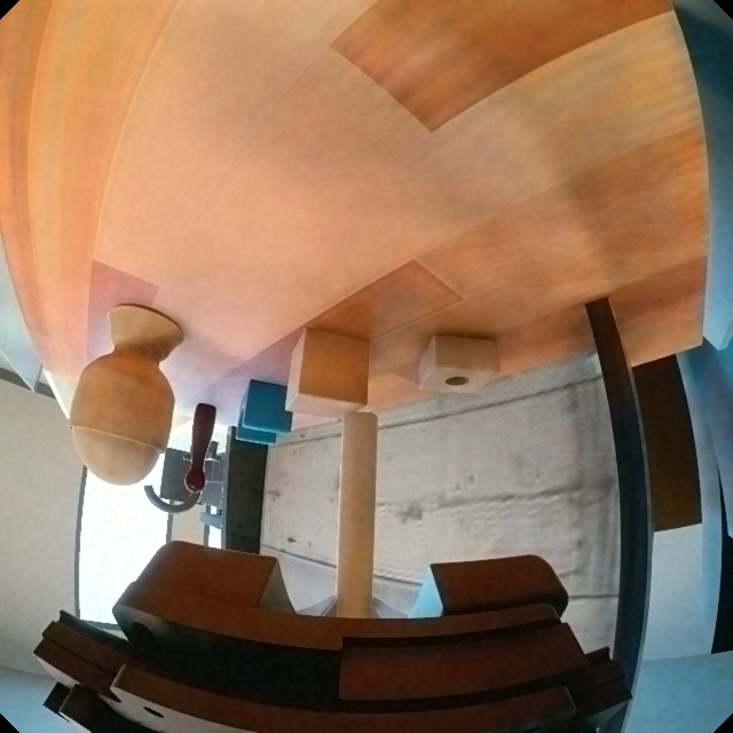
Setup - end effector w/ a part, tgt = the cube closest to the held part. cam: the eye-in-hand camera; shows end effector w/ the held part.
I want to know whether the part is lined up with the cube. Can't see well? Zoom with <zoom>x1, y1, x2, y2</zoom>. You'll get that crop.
<zoom>250, 360, 480, 590</zoom>
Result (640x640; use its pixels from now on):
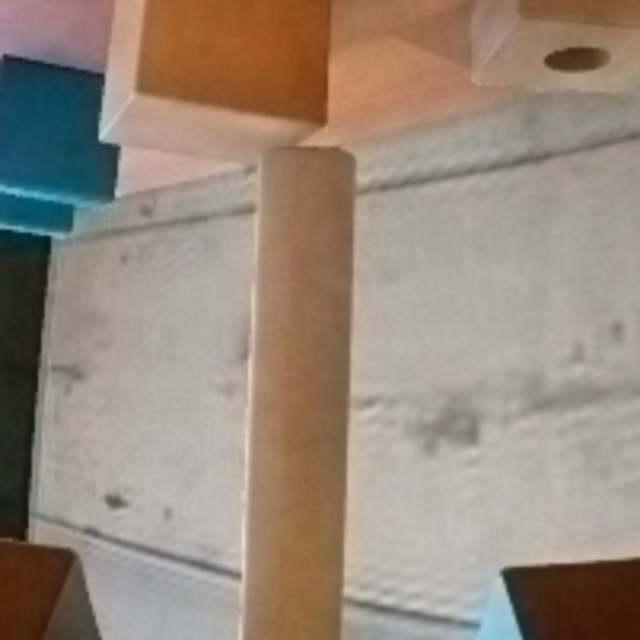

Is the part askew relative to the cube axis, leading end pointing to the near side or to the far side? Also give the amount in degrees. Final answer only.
near side, 3.6°

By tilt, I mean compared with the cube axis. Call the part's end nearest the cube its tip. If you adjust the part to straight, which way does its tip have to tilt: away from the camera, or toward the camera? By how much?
Away from the camera, 3.6 degrees

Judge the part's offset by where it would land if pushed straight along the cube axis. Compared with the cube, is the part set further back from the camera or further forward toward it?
Further back

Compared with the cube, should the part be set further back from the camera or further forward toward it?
Further forward

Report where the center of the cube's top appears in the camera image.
(205, 135)

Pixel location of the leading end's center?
(307, 155)

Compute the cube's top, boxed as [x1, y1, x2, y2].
[96, 94, 329, 168]

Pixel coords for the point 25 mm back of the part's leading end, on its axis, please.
(303, 312)

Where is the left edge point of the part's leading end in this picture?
(259, 153)

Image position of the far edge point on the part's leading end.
(304, 164)

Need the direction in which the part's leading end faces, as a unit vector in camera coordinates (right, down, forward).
[0.02, -0.94, 0.34]

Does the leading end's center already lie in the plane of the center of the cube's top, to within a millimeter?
yes

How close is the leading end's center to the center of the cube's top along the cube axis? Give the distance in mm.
0.9 mm

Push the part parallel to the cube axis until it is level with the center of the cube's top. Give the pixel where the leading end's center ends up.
(308, 150)
